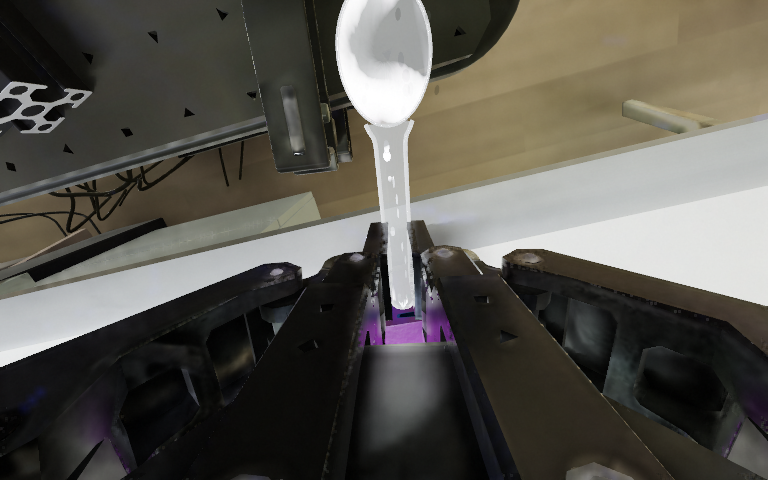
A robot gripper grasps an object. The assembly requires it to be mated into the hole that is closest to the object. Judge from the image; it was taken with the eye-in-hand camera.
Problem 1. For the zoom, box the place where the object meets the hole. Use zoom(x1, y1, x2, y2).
zoom(320, 200, 460, 340)
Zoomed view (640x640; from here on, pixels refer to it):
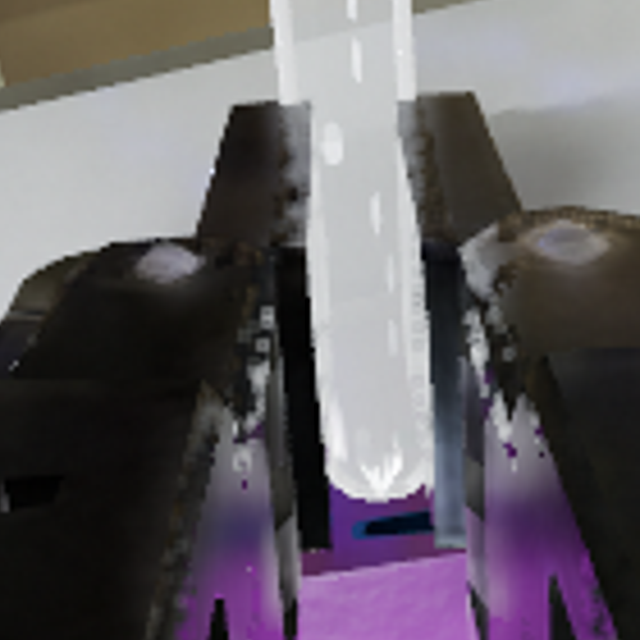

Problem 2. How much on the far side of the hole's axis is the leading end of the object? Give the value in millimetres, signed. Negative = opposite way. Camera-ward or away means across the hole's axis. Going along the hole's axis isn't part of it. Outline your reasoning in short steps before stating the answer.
Leading end at (381, 494), hole at (420, 523)
Gap along the axis ≈ 5.3 mm
Pushed straight in, it lands at (390, 537)
Its miss has a component of 9.0 px towards the camera
Scale that way ≈ 5.58 px/mm
Offset = 9.0 / 5.58 = 1.6 mm
Answer: -1.6

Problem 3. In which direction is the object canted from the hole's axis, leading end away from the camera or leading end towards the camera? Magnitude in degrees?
away, 15 degrees

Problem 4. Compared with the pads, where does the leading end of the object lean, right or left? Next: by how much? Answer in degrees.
right, 1 degree

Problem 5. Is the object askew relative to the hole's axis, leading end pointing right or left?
left

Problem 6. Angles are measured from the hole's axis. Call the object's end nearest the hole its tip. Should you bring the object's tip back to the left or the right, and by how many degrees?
The right, 5°
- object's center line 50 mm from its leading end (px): (349, 69)
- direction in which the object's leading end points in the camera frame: [0.09, 0.82, 0.56]
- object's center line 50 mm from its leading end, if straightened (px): (287, 24)
